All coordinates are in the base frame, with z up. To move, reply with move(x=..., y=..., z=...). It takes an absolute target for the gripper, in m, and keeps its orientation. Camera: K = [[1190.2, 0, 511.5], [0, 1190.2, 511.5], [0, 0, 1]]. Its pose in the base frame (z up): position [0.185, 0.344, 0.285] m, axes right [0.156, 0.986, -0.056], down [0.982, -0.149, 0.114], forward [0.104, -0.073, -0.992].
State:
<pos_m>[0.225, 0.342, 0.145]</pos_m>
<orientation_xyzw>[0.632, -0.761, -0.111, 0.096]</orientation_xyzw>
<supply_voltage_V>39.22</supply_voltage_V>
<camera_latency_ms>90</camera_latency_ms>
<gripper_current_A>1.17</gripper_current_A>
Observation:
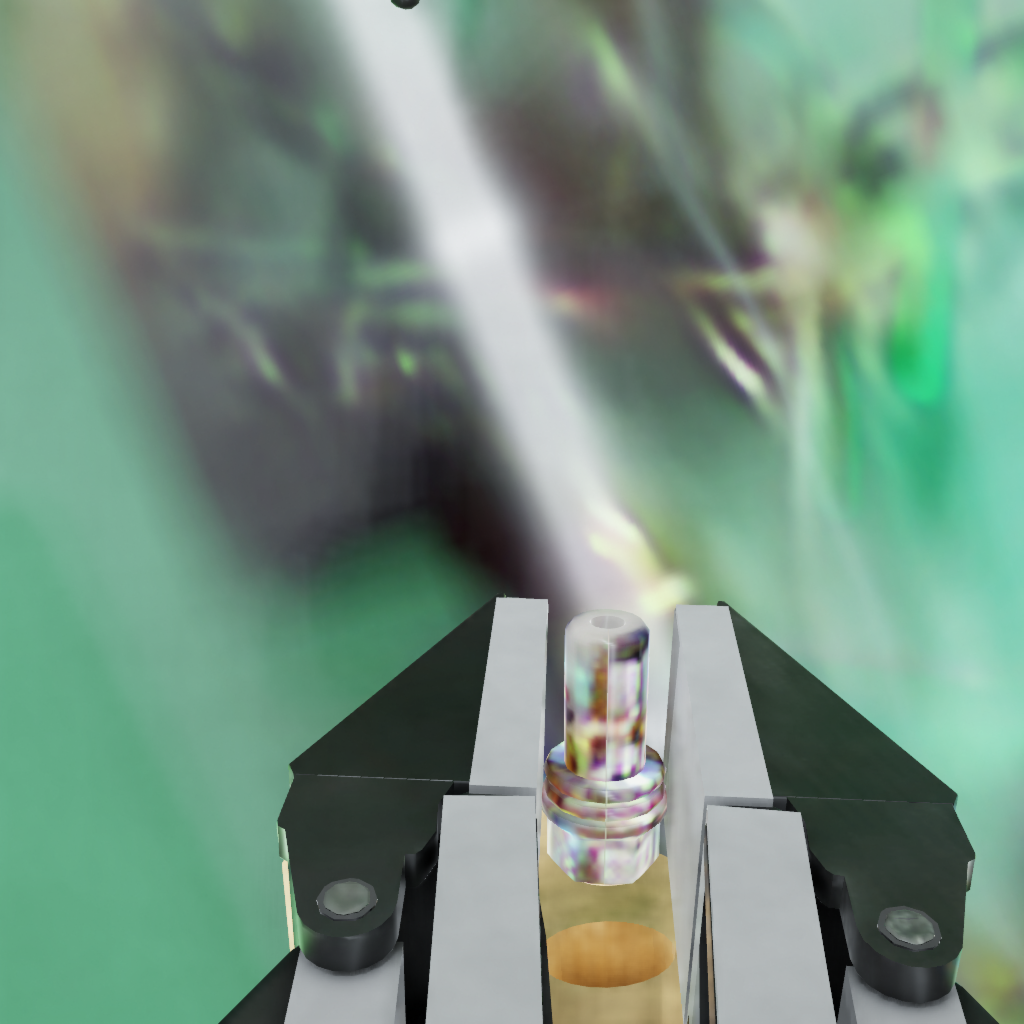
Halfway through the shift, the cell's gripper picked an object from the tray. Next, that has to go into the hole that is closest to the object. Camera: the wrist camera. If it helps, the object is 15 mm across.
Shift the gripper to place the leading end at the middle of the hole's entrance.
move(x=0.234, y=0.341, z=0.150)
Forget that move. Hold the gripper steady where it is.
move(x=0.225, y=0.342, z=0.145)
